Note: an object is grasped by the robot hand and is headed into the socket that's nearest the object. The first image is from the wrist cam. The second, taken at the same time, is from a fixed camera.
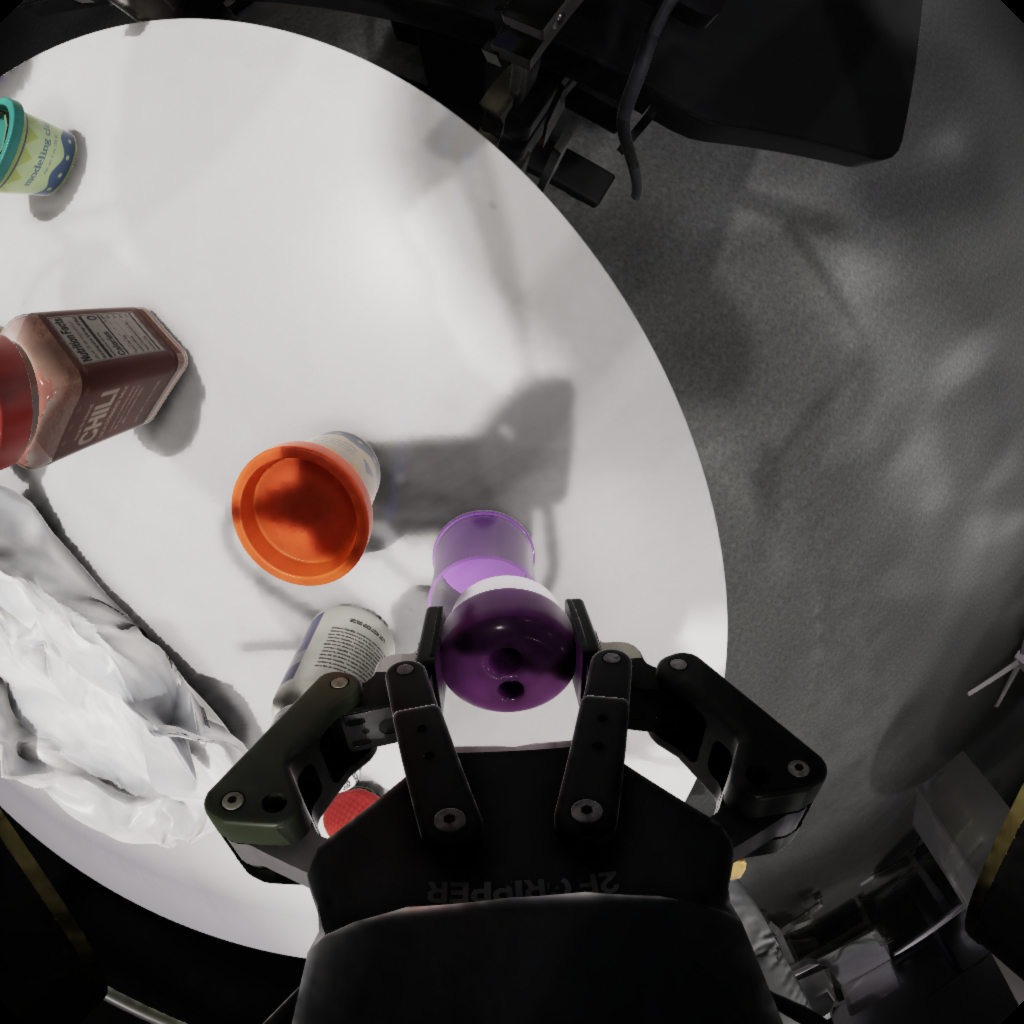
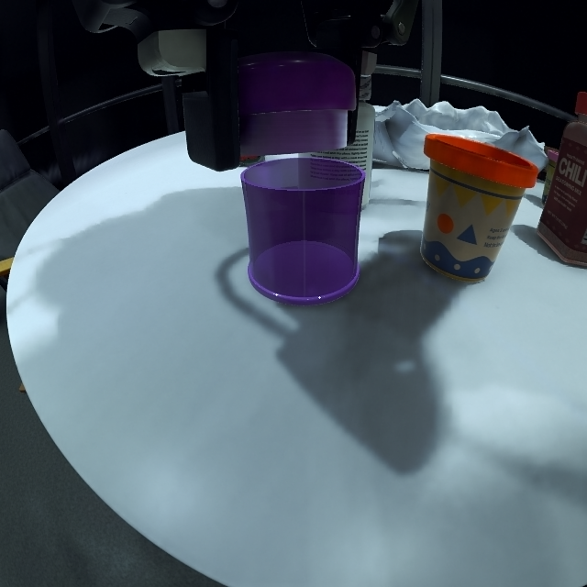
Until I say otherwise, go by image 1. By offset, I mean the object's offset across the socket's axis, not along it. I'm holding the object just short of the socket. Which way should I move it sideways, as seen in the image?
Left.
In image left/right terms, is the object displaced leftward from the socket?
No
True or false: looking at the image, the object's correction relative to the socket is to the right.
False
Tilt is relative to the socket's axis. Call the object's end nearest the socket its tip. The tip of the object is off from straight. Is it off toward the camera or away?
toward
